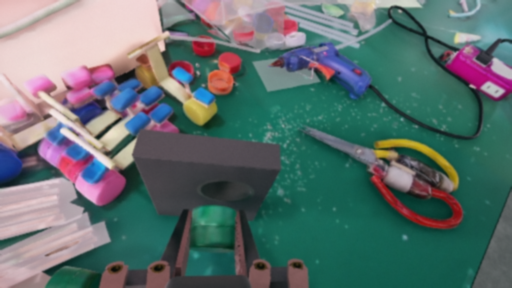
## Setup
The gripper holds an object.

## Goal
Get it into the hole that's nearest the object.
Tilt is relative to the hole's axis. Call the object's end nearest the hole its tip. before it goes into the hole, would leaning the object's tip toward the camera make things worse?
yes
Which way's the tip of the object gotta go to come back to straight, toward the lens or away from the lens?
Away
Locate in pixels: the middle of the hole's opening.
[225, 191]
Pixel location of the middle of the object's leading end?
[215, 210]
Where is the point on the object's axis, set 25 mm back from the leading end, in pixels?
[211, 247]
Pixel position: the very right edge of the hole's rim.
[250, 193]
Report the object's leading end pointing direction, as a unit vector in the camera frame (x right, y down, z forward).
[0.02, -0.87, 0.49]
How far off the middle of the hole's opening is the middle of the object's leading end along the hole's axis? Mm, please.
15.1 mm
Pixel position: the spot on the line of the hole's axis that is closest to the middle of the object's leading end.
[224, 211]
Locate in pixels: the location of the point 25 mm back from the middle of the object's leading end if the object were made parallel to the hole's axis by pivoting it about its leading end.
[211, 247]
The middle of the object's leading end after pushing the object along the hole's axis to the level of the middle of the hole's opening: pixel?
[217, 190]
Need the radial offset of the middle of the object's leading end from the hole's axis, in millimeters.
6.5 mm
